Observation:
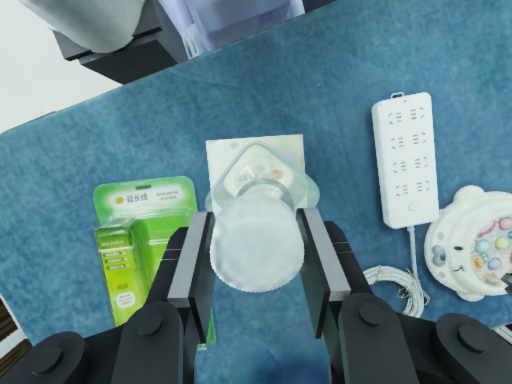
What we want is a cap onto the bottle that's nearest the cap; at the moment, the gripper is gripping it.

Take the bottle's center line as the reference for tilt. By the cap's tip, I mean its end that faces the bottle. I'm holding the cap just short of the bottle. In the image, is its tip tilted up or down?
Up
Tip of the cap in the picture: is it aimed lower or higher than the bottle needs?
higher
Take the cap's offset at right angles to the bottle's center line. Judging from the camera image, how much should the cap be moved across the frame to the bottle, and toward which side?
4.8 mm toward the right
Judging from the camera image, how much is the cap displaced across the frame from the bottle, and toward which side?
4.8 mm toward the left
